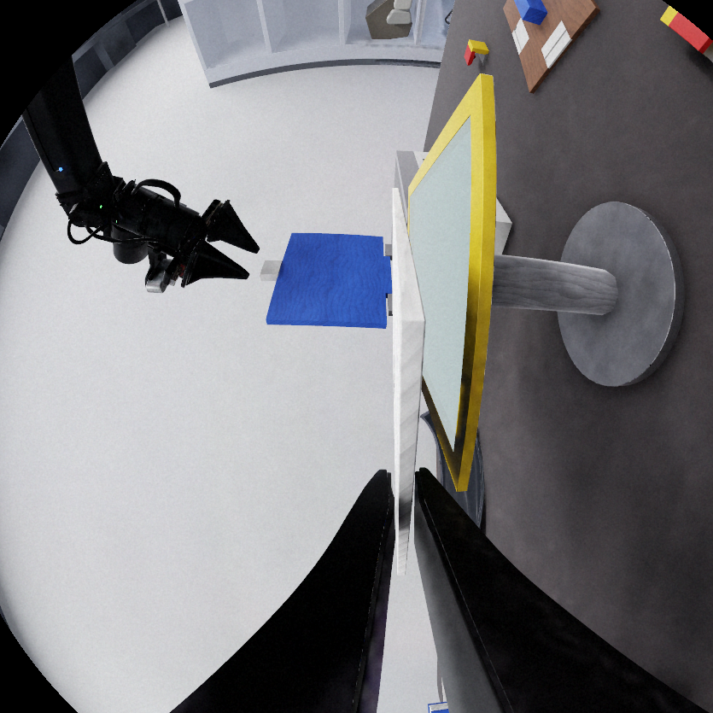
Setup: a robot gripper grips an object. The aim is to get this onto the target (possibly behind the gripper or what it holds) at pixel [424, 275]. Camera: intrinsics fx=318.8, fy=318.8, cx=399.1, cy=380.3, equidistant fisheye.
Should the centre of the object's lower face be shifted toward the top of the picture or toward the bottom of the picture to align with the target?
up

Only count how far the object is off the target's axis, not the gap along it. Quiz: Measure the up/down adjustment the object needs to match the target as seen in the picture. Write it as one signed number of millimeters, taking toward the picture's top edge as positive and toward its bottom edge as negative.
+29.6 mm

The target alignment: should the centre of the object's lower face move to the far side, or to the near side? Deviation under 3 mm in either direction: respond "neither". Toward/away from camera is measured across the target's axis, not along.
far side

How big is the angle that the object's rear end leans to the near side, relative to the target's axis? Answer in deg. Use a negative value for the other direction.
-3

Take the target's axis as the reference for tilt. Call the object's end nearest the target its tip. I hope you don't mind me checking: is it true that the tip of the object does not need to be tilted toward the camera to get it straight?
Yes

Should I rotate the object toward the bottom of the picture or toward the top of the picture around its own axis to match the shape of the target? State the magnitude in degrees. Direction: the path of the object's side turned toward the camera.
18° up

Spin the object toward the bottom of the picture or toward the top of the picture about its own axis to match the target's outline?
up

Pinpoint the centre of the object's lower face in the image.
(401, 348)

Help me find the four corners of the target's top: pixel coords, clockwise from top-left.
(480, 70), (456, 494), (405, 346), (408, 186)

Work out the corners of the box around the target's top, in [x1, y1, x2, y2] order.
[405, 70, 480, 494]

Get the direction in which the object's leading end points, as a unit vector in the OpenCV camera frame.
[1.00, -0.01, 0.02]

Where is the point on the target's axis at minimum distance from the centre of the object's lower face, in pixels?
(398, 274)

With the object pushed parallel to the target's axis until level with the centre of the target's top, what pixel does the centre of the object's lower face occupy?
(429, 347)

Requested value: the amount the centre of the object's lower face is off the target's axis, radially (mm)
31.7
